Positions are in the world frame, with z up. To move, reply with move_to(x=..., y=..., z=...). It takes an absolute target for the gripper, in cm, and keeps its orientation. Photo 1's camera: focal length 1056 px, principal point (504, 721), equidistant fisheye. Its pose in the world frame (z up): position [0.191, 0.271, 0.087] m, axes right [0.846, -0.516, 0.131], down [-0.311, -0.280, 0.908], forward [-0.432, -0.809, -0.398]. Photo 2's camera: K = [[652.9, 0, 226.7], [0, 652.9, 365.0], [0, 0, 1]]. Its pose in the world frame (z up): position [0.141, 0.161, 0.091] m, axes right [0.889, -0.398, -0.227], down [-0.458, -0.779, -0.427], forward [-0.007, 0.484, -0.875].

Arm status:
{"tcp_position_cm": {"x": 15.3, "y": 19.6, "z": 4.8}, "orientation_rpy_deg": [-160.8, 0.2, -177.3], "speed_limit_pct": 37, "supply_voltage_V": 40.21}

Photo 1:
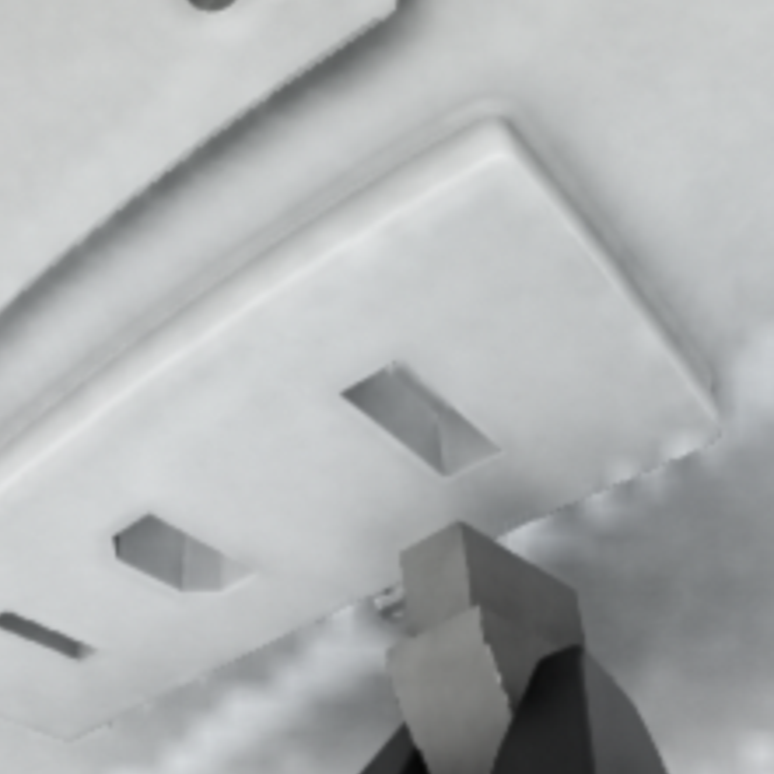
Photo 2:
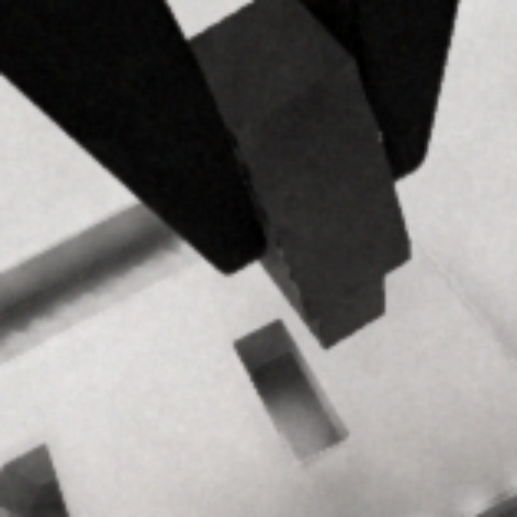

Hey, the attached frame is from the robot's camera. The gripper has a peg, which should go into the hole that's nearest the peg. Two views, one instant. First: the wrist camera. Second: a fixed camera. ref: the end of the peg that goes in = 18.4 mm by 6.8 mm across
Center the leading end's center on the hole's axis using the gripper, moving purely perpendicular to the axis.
move_to(x=14.7, y=19.5, z=4.8)
